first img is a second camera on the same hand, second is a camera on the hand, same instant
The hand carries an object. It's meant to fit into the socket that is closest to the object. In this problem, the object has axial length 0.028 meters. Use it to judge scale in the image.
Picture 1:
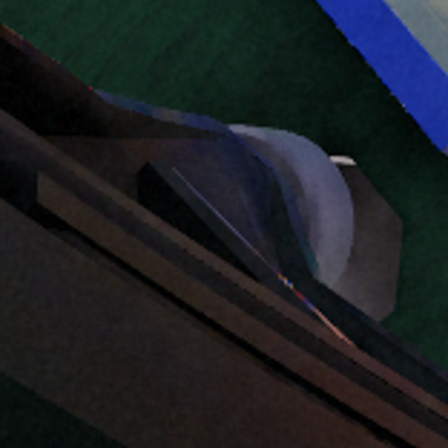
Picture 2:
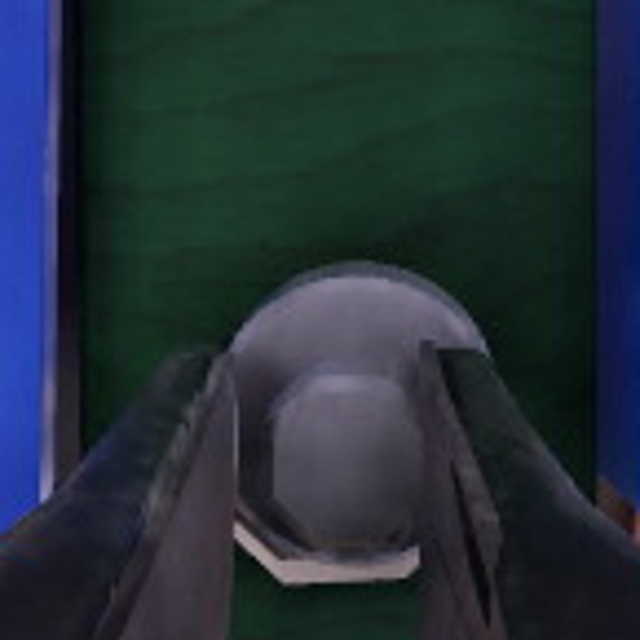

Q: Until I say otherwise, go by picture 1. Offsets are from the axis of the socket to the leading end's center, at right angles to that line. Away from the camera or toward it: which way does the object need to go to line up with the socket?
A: toward
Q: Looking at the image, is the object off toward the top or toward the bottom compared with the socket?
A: It's off toward the top of the image.
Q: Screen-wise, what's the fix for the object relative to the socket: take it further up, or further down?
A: Take it further down on the screen.
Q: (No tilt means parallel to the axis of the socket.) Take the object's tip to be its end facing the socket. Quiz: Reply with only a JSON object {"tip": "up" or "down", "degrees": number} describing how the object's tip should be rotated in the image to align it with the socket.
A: {"tip": "down", "degrees": 6}
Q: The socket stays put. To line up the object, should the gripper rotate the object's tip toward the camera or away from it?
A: Rotate the tip 6° away from the camera.
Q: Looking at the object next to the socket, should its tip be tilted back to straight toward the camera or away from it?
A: Its tip should be tilted back away from the camera.
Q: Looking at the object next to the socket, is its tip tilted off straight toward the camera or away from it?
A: Its tip is tilted off toward the camera.
